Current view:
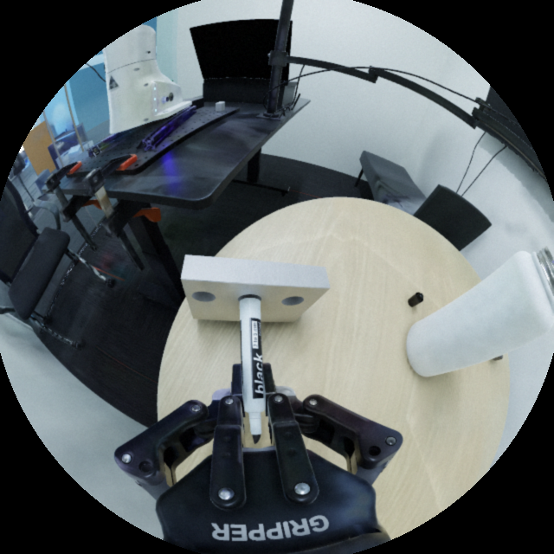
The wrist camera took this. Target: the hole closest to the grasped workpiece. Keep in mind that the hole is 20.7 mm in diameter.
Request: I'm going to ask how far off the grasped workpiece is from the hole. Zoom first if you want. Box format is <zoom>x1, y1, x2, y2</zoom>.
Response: <zoom>180, 260, 310, 390</zoom>
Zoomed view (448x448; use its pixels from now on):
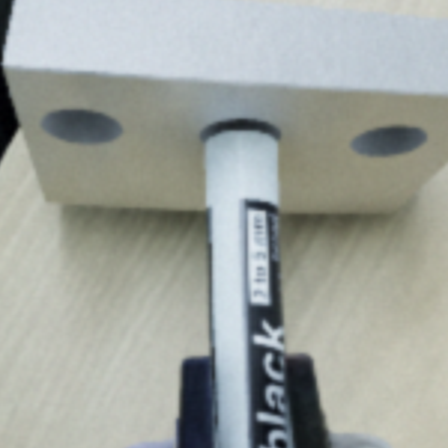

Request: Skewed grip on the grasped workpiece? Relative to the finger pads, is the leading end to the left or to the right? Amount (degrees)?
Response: Right, 1°

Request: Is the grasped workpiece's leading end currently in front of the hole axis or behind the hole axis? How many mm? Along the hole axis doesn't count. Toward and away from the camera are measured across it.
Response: Behind, 3.0 mm

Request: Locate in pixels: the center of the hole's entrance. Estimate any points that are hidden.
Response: (240, 136)

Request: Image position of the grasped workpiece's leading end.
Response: (241, 144)

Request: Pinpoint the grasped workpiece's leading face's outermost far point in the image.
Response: (241, 158)

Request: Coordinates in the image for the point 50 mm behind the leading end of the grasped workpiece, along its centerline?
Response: (247, 340)

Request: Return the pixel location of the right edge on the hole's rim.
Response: (281, 135)

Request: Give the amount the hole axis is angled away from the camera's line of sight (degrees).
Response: 66°

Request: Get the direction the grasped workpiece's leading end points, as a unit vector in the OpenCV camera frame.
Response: [-0.07, -0.86, 0.51]

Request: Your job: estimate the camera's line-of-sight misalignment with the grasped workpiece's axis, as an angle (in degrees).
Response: 66°

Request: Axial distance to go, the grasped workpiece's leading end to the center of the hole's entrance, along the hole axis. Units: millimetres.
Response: 1.0 mm

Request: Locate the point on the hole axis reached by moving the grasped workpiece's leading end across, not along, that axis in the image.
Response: (240, 139)

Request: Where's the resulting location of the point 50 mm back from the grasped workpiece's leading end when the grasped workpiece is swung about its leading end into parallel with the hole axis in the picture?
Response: (249, 340)

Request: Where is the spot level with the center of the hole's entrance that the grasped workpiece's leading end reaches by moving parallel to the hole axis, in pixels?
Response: (241, 141)
